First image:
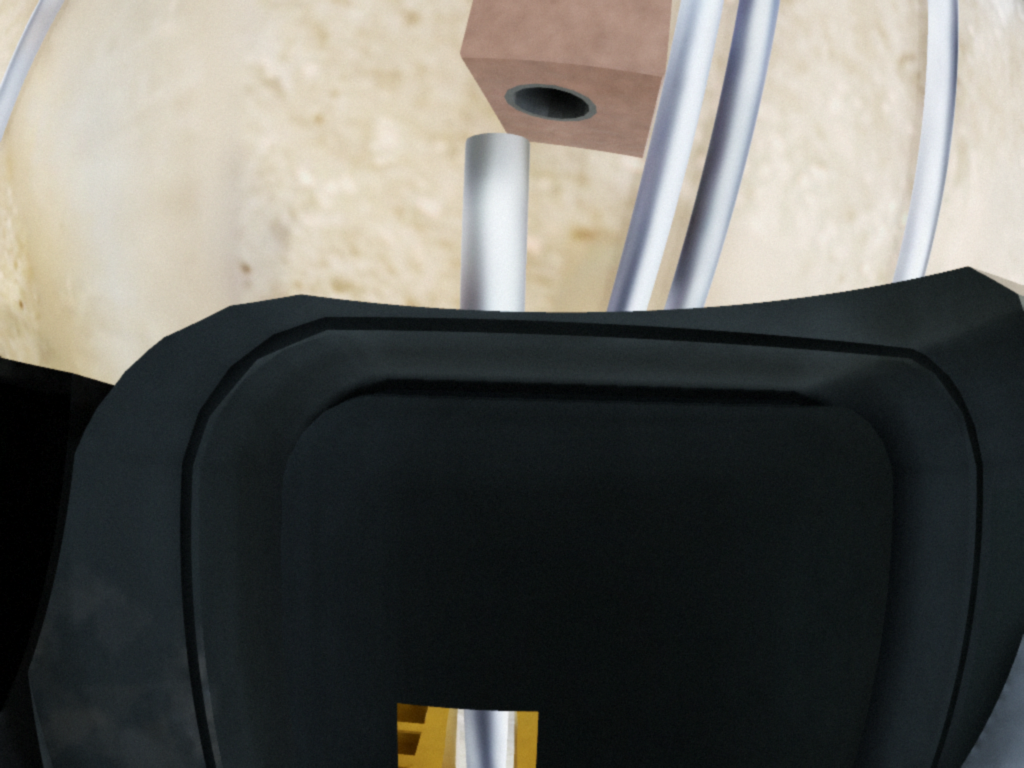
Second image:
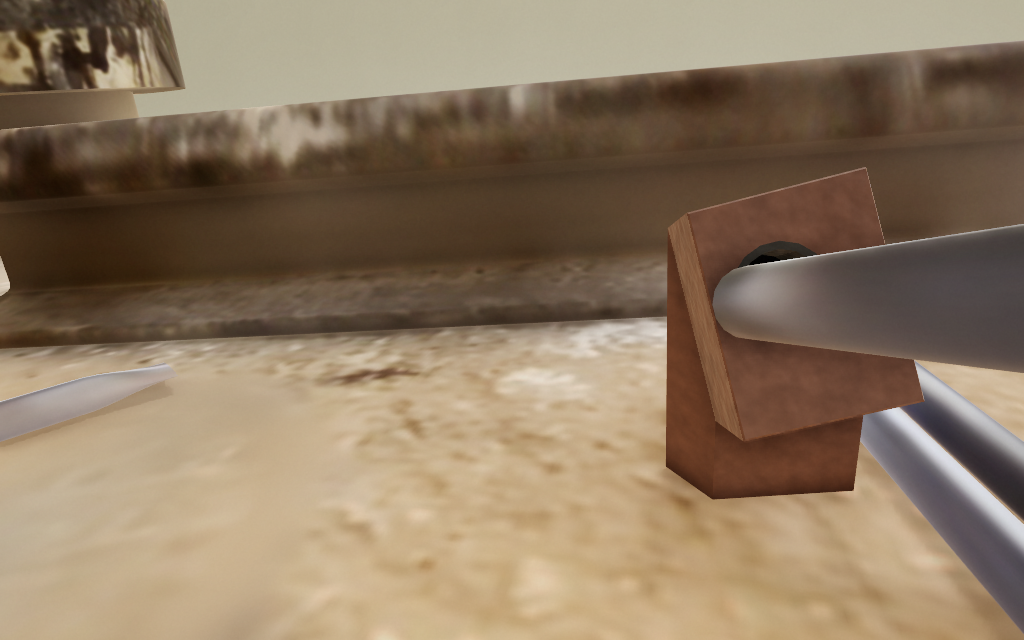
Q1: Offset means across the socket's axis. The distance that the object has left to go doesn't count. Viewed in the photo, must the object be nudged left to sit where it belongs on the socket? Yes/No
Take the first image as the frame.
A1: No
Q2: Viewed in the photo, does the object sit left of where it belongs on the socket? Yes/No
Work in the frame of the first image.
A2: Yes
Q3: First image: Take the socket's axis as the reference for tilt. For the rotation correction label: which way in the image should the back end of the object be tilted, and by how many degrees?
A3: Left, 8°
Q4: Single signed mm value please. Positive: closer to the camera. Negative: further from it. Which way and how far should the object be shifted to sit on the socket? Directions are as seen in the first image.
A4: 2.1
